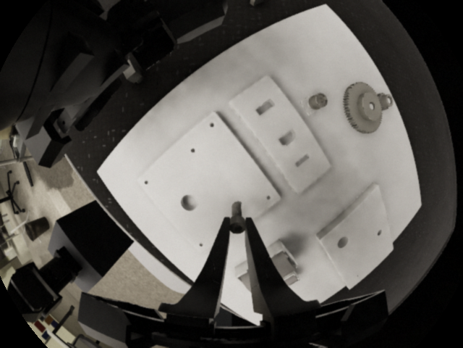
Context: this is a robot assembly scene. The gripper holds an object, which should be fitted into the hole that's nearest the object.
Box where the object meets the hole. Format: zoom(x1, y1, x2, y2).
zoom(190, 160, 290, 260)
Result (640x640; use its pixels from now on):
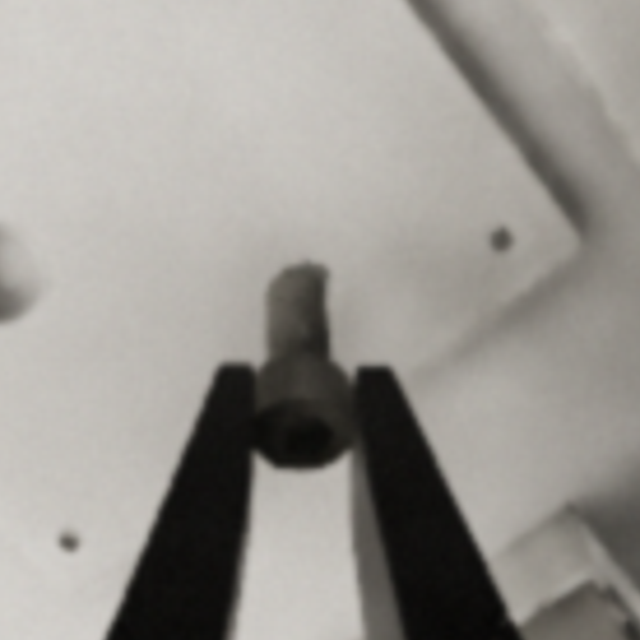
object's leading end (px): [295, 291]
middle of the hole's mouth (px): [305, 288]
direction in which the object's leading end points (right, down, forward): [-0.01, -0.45, 0.89]
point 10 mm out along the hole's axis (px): [307, 312]
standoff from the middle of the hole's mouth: 20.1 mm
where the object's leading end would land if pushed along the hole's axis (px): [291, 245]
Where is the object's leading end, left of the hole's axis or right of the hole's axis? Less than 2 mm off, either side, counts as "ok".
ok
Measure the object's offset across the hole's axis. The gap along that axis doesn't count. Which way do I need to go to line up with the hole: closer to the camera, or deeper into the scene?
Deeper into the scene.
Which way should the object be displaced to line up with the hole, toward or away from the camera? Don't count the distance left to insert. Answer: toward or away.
away
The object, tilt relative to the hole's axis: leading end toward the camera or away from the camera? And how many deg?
toward, 16.4 degrees
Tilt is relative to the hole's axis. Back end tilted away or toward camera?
away
